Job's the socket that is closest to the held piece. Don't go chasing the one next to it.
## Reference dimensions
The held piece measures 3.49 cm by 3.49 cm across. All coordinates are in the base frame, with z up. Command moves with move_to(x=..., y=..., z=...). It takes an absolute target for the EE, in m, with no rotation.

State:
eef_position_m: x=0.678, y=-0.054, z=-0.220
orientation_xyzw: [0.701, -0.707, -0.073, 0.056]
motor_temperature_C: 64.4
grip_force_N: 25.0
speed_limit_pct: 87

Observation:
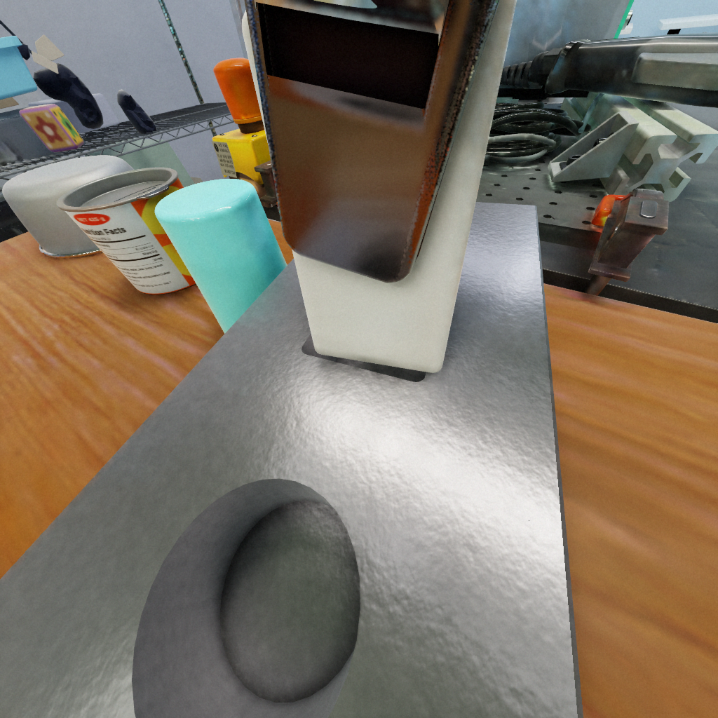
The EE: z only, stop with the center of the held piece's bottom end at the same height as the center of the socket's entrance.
move_to(x=0.678, y=-0.054, z=-0.223)
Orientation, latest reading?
[0.701, -0.707, -0.073, 0.056]
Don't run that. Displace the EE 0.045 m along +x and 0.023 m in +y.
move_to(x=0.723, y=-0.031, z=-0.220)
